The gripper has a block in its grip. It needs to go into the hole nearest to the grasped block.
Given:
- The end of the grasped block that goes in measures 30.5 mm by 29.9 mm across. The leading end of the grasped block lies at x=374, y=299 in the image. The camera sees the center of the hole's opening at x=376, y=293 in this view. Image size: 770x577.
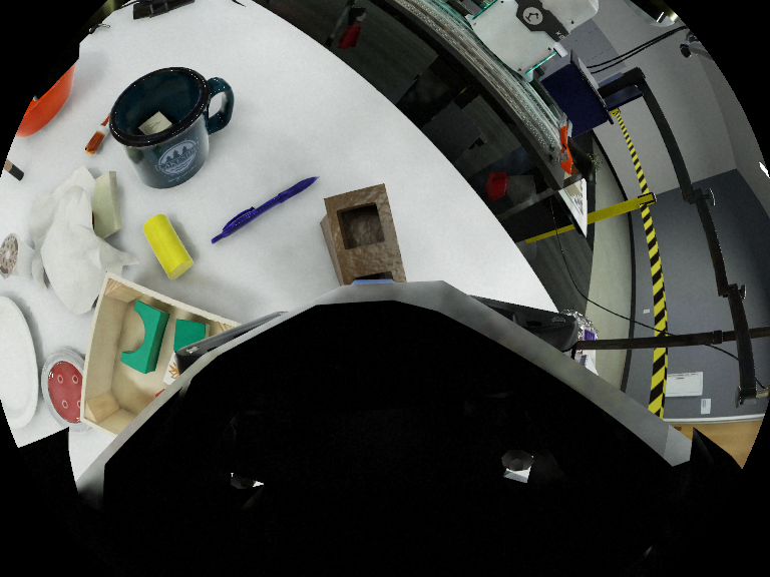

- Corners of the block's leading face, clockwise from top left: x=353, y=280, x=393, y=278, x=394, y=318, x=355, y=319
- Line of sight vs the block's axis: 8 degrees
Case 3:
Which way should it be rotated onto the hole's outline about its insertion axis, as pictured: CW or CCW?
CCW
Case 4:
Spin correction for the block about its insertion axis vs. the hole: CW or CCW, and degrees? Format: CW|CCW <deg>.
CCW 10
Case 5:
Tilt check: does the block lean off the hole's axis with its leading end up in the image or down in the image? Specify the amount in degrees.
Hard to tell from this view: probably between 7 degrees up and 21 degrees down. A closer look or another angle would help.
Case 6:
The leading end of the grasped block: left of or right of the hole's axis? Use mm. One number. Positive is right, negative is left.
+0.5
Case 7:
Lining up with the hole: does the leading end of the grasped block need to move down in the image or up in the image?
Down
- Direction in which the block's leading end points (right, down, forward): [-0.03, -0.10, 0.99]
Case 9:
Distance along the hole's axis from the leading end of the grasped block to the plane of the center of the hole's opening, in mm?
Unclear from nearly end-on: about 7 to 31 mm. A side view would help.
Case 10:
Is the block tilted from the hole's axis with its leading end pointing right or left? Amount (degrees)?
Can't tell exactly from this view: probably between 23 degrees left and 6 degrees right. A closer look or another angle would help.
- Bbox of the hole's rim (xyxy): [351, 269, 400, 317]
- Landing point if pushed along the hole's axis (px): x=376, y=292
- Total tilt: 7 degrees
